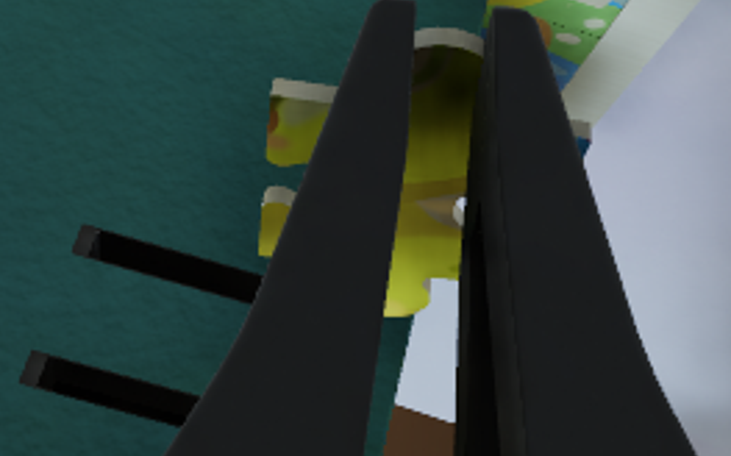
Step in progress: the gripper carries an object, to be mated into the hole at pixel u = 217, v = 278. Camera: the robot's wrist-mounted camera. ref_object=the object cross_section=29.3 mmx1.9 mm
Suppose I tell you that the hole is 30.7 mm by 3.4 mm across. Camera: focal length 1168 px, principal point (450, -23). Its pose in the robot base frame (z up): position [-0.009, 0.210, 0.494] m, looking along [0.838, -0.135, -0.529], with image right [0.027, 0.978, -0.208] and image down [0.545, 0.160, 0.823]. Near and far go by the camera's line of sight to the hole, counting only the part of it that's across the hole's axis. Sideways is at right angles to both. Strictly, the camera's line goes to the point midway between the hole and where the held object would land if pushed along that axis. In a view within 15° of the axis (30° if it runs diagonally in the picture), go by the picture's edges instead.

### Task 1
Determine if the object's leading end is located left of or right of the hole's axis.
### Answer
right

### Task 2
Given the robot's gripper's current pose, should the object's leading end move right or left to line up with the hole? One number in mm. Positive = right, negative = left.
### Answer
-19.0

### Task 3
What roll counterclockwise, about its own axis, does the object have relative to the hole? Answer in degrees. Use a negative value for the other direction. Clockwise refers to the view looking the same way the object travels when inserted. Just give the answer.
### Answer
6.9

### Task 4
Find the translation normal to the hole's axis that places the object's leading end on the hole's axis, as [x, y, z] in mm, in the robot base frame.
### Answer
[-5.1, -18.6, -0.4]

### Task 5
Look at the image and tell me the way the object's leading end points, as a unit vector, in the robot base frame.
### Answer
[0.97, -0.15, 0.19]

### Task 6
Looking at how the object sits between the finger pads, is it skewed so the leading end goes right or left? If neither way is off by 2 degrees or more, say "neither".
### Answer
left

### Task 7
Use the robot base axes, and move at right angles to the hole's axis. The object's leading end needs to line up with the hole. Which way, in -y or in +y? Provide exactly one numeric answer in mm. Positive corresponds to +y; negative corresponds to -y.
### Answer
-18.6

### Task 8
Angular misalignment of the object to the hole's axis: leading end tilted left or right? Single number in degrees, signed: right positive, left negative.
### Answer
8.3

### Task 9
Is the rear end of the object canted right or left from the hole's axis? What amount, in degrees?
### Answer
left, 8.3 degrees

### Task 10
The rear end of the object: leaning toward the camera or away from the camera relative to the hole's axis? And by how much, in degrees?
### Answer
away, 9.7 degrees

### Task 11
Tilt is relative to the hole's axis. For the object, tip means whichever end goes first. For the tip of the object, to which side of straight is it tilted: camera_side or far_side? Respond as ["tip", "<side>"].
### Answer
["tip", "camera_side"]

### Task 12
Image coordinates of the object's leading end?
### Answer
(383, 307)

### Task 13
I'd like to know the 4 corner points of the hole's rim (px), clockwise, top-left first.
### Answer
(98, 229), (343, 300), (336, 327), (87, 256)

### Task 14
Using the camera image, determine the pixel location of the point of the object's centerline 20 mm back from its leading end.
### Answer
(405, 219)

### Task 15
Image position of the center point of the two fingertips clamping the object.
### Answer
(447, 34)

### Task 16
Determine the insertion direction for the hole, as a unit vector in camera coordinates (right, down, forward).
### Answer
[-0.23, 0.48, 0.84]

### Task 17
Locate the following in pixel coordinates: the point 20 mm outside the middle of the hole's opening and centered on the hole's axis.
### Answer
(229, 228)

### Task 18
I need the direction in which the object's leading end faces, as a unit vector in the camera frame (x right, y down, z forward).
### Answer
[-0.16, 0.66, 0.73]

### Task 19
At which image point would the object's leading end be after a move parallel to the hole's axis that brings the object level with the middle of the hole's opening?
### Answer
(370, 325)

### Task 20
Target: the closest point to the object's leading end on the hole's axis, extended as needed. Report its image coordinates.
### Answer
(222, 258)
